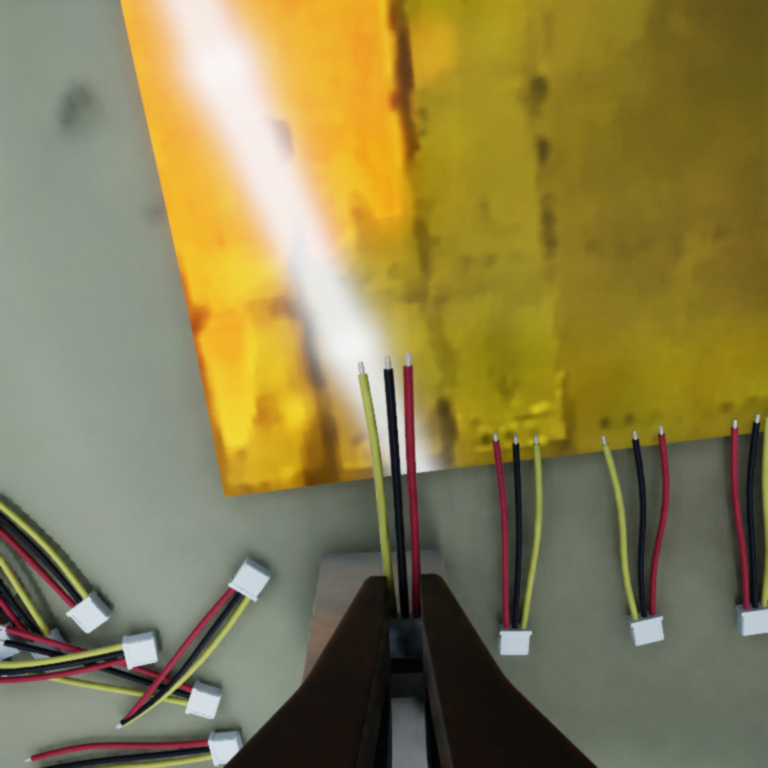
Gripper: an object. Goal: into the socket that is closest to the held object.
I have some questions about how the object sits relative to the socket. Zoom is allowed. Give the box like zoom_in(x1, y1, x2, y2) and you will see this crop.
zoom_in(290, 480, 530, 720)
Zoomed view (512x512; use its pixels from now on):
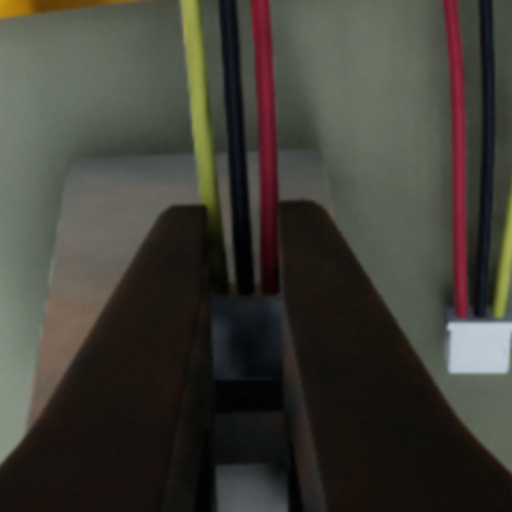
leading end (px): x=248, y=370
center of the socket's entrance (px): x=250, y=392
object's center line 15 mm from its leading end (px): x=241, y=181
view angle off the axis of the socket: 54°
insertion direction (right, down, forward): [0.04, 0.97, 0.25]
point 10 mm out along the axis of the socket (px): x=246, y=274
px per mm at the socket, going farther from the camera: 8.4
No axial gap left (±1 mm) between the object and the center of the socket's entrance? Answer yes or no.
no
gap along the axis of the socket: 3 mm
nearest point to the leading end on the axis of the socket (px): x=249, y=354
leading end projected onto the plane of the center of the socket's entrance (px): x=249, y=408
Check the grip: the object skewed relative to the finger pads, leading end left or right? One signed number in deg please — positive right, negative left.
0
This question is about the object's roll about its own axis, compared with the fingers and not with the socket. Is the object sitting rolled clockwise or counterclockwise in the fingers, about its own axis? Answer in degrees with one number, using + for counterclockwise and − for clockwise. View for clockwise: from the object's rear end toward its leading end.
-2
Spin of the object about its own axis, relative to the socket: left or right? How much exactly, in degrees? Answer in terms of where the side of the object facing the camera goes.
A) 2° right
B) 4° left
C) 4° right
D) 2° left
B
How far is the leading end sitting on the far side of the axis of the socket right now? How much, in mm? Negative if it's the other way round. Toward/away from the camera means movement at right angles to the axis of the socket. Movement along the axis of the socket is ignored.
-2
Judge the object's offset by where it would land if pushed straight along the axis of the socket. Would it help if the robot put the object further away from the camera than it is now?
Yes
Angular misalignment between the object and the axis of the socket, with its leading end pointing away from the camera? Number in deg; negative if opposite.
-3
